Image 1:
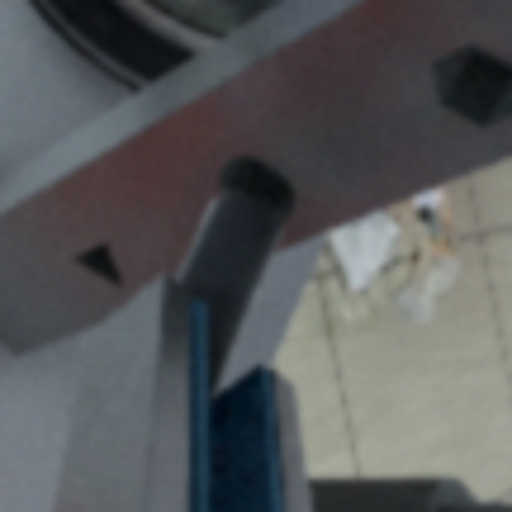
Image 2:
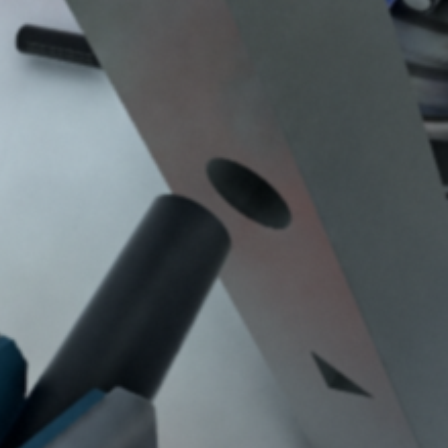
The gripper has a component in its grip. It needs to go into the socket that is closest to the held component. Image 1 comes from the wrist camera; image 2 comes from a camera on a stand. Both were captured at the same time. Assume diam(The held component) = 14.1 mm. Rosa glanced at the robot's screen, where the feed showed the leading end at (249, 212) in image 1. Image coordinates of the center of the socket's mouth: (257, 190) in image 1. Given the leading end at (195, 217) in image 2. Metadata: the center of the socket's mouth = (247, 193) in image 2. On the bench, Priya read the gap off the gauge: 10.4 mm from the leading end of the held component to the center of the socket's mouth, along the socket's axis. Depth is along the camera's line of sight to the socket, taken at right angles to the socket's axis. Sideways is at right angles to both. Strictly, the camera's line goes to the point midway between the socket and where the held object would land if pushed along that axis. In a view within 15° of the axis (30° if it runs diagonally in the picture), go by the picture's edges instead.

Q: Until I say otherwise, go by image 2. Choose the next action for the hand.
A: Swing the component's tail end 5° left and 8° to the far side, pivoting on its leading end. Shift the component 0.0044 m right and 0.0043 m to the far side. Then guide it straight in.
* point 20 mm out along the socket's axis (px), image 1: (208, 257)
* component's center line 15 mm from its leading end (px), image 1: (222, 272)
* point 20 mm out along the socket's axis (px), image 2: (178, 293)
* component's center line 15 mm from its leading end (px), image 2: (148, 299)
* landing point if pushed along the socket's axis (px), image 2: (231, 167)
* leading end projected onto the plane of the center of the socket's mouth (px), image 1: (274, 177)
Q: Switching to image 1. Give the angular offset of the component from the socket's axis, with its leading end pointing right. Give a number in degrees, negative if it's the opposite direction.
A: -9
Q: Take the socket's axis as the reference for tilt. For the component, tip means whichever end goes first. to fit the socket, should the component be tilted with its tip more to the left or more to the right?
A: right
